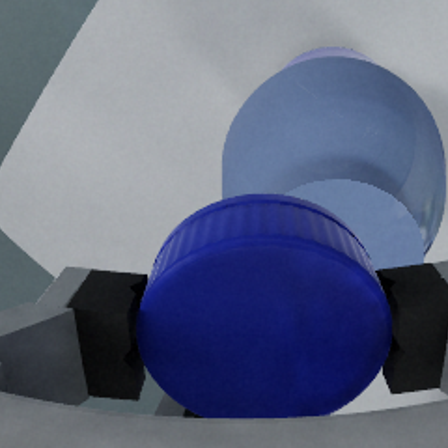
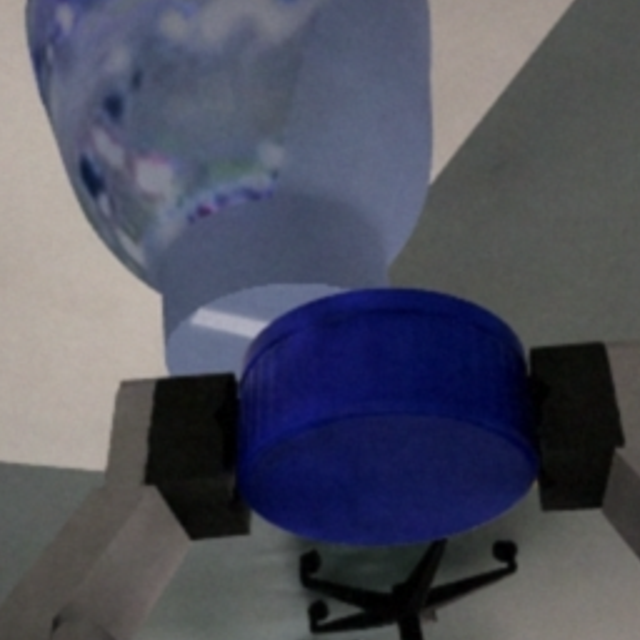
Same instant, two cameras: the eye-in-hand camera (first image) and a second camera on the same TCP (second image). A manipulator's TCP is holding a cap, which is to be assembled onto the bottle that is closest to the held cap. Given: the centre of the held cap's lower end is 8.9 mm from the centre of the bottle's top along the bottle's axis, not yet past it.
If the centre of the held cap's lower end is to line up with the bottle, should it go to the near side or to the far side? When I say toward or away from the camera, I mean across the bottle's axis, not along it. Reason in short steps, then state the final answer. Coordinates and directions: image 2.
Image 2: leading end at x=385, y=375, bottle at x=286, y=354
Image 1: leading end at x=262, y=292, bottle at x=337, y=261
Let g be the gap along the axis, d the offset away from image 2's camera, and s the offset to the right in image 2
s ≈ 13.5 mm
In image 2 it looks 5.0 mm out along the axis: 0.82 g + 0.57 d - 0.03 s = 5.0
In image 1 it looks 5.4 mm out along the axis: 0.43 g - 0.9 d - 0.09 s = 5.4
Solving: g = 8.8 mm, d = -3.2 mm
Final answer: Far side

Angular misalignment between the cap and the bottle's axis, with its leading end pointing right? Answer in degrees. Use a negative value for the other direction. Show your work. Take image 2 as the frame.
Leading end at x=385, y=375
10 mm back along its center line: x=388, y=436
If it were straight, that would be at x=398, y=435
The difference has a component of 9.6 px left
At about 7.33 px/mm, that's 9.6 / 7.33 = 1.3 mm
Its rear end leans asin(1.3 / 10) = 7° that way, so its leading end points right
Final answer: 7

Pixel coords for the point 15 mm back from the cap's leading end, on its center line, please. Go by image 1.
x=263, y=337

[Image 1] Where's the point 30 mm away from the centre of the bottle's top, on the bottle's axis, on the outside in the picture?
x=340, y=345

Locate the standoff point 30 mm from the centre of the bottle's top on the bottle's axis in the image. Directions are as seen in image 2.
x=314, y=538

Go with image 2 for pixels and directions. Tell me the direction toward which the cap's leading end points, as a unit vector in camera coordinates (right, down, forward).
[-0.07, -0.82, 0.57]

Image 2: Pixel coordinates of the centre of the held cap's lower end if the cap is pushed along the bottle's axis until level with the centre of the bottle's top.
x=374, y=326

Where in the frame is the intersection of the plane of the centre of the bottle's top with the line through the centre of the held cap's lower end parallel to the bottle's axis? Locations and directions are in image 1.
x=267, y=271

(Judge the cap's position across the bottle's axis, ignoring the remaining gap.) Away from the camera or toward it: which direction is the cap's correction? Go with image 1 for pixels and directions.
Toward the camera.

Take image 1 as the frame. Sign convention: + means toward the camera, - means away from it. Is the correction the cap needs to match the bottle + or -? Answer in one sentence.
The correction is +.

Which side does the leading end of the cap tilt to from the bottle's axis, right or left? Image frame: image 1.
Left

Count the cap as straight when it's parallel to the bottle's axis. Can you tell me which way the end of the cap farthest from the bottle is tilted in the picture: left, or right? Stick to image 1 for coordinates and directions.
Right
